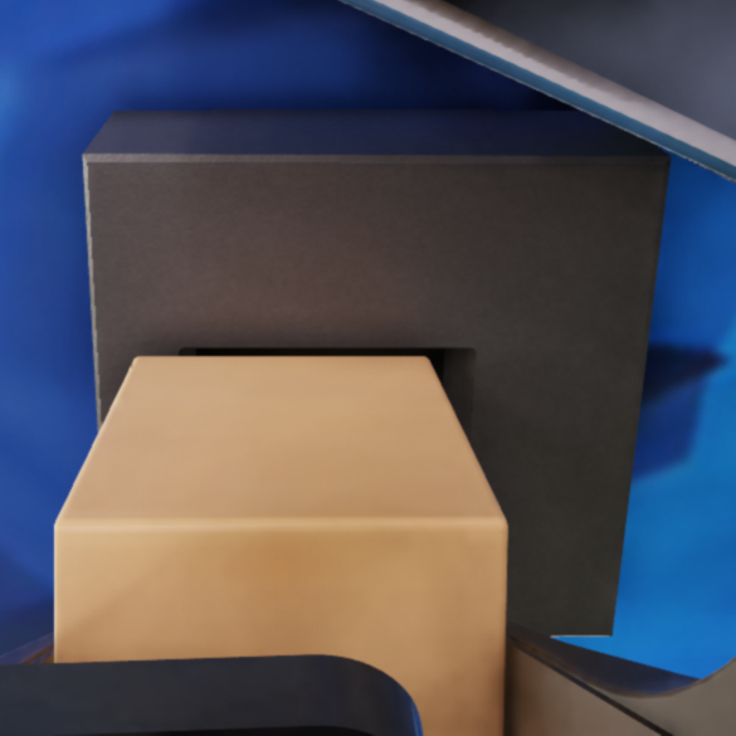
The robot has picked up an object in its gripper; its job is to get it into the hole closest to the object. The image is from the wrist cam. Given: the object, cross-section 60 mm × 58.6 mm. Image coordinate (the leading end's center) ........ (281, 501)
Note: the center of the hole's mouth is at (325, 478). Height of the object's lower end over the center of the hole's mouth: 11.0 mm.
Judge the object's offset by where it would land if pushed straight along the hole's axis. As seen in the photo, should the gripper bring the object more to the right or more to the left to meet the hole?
It should bring it more to the right.

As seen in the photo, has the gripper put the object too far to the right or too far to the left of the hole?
It has put it too far to the left.

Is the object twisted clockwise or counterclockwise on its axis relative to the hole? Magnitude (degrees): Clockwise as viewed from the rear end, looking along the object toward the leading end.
0 degrees

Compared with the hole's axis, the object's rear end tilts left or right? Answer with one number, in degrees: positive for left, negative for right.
-1

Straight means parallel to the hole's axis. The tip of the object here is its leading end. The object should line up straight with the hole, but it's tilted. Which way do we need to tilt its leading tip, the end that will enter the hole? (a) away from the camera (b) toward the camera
b

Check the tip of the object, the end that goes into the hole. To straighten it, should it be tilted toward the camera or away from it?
Toward the camera

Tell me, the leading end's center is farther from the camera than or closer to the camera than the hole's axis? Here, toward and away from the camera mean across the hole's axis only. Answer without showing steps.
Closer

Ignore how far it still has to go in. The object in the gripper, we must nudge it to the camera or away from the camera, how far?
Away from the camera, 3.8 mm.

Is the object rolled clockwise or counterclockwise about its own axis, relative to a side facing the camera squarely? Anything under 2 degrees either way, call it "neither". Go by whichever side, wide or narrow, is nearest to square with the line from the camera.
neither
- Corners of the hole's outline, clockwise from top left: (178, 347), (476, 347), (459, 598), (185, 599)
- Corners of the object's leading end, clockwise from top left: (134, 354), (429, 354), (424, 645), (134, 647)
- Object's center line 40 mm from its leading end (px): (280, 640)
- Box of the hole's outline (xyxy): [178, 347, 476, 599]
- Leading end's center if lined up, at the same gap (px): (328, 516)
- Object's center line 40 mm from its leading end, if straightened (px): (279, 686)
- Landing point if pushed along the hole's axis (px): (281, 464)
